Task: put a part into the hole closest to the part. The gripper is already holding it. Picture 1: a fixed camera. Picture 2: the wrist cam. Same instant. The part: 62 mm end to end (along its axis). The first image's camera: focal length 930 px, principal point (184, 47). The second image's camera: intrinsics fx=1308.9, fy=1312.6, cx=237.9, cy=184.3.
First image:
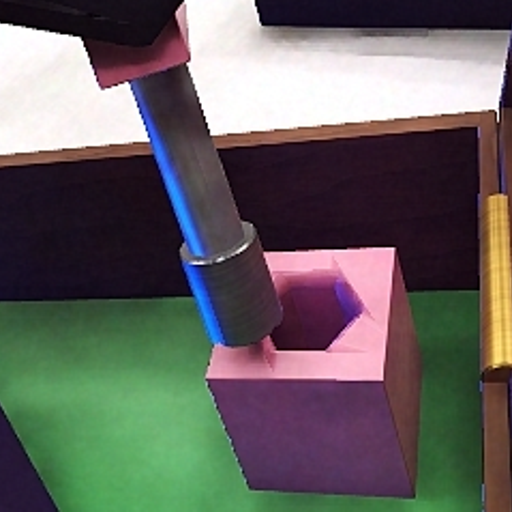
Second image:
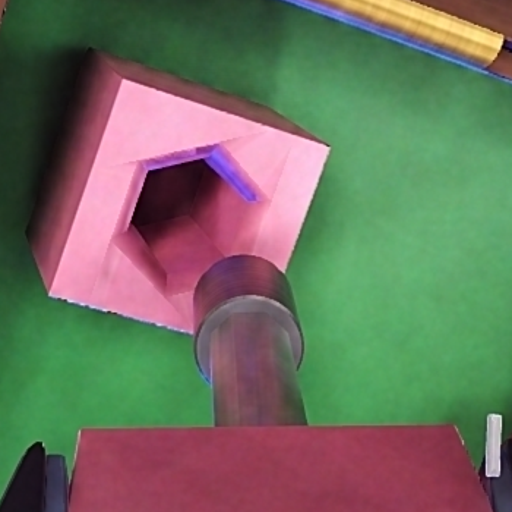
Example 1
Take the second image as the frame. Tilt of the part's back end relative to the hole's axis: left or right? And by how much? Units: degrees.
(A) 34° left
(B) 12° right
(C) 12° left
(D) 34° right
C
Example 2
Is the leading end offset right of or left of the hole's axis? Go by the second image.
right
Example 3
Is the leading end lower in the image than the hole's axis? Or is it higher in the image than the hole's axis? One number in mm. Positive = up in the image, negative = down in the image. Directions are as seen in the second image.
-8.5
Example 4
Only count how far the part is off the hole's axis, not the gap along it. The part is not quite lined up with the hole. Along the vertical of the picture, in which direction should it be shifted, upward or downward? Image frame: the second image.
Upward
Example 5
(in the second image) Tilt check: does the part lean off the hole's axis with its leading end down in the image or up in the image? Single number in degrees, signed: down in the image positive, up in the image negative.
-1
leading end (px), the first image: (246, 324)
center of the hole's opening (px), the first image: (303, 309)
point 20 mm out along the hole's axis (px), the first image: (271, 207)
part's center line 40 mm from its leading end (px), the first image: (157, 72)
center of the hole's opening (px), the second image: (192, 220)
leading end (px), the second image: (243, 301)
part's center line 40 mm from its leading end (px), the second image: (264, 466)
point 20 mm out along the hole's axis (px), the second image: (236, 272)
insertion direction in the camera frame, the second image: [-0.26, -0.23, 0.94]
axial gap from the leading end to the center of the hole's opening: 4.9 mm
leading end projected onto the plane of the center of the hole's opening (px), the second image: (232, 288)
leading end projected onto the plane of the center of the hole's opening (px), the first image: (254, 347)
